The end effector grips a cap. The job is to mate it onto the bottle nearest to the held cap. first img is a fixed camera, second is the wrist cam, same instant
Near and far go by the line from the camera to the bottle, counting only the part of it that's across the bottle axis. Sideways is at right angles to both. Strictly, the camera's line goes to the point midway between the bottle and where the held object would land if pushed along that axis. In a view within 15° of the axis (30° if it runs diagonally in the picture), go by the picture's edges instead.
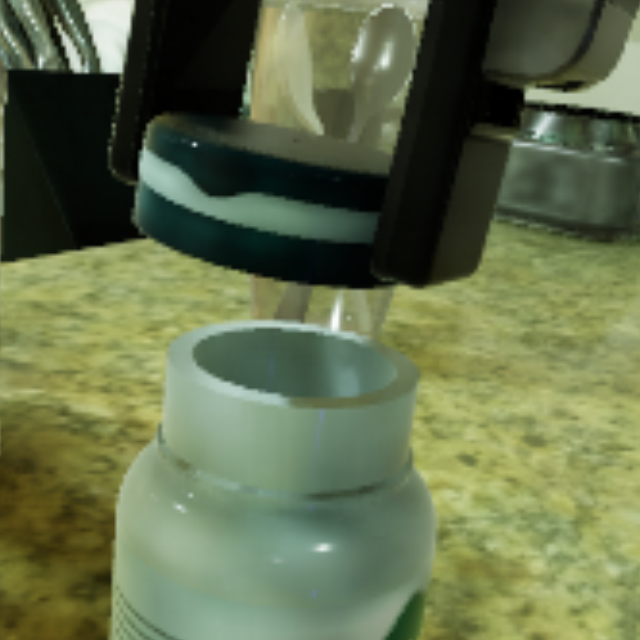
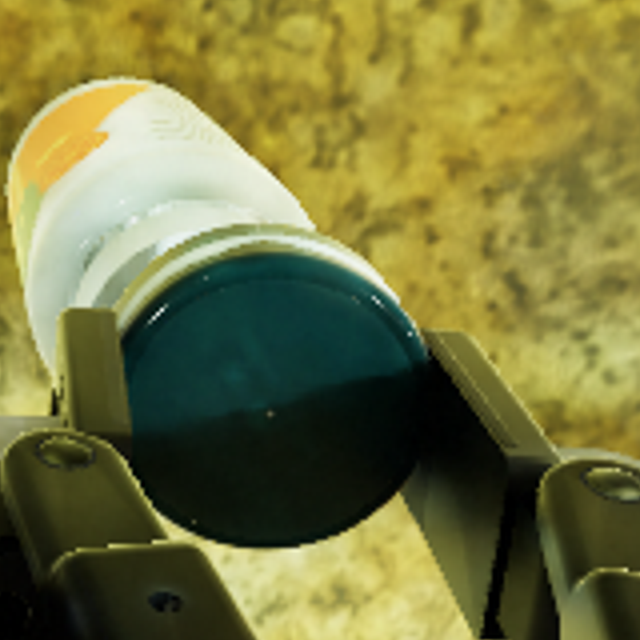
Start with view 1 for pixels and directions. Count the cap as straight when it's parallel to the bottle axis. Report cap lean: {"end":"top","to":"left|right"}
{"end":"top","to":"right"}

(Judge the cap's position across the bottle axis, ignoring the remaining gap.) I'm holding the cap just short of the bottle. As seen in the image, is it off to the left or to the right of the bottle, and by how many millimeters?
To the left, 4.5 mm

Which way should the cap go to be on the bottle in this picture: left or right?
right

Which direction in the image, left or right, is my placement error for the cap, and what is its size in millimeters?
Left, 4.5 mm

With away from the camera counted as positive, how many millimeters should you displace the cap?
3.7 mm
